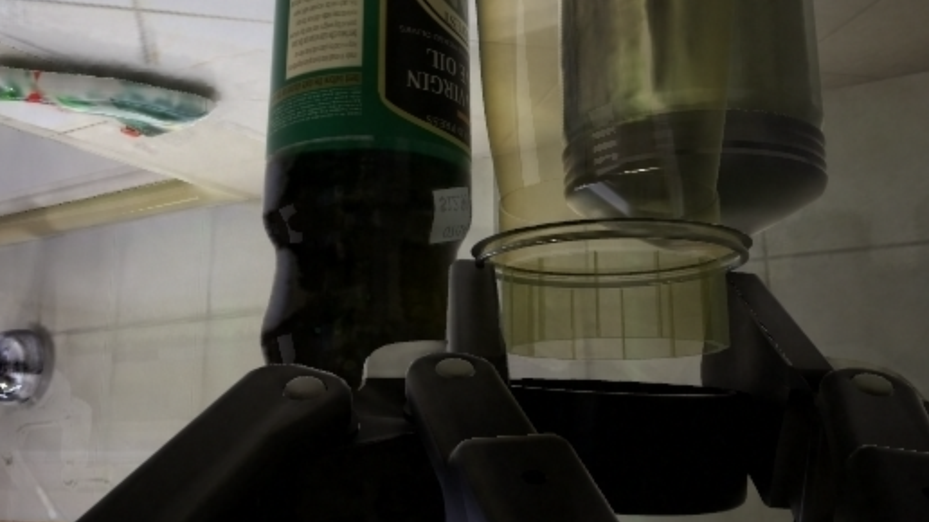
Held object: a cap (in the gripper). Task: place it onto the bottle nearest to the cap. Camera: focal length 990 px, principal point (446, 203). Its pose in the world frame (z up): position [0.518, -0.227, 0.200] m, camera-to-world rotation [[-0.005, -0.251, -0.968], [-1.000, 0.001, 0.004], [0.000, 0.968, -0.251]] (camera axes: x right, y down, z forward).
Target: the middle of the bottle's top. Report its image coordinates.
(612, 350)
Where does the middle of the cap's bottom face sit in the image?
(613, 385)
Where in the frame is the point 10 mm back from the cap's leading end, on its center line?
(611, 451)
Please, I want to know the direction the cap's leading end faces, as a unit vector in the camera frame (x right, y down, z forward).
[0.04, -0.99, 0.12]
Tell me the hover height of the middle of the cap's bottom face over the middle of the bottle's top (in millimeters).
5
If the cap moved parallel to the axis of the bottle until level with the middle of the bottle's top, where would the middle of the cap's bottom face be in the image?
(611, 350)
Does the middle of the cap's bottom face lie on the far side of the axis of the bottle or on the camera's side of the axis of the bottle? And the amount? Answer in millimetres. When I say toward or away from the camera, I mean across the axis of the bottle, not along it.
Can't tell exactly from this view: somewhere between 9 mm to the camera's side and 3 mm to the far side. A closer look or another angle would help.
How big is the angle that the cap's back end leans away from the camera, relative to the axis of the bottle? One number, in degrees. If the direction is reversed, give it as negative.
+6.9
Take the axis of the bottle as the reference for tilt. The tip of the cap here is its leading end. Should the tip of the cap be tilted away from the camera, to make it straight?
Yes
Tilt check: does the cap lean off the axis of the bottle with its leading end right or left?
right
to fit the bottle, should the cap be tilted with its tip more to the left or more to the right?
left
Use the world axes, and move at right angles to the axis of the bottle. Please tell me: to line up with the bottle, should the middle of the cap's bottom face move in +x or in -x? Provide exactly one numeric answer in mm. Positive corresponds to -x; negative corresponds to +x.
0
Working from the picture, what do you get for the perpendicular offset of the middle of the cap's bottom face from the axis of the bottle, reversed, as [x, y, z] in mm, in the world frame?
[0.2, -0.1, 0.0]
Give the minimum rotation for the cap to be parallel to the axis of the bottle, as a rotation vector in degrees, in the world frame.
[2, 7, 0]
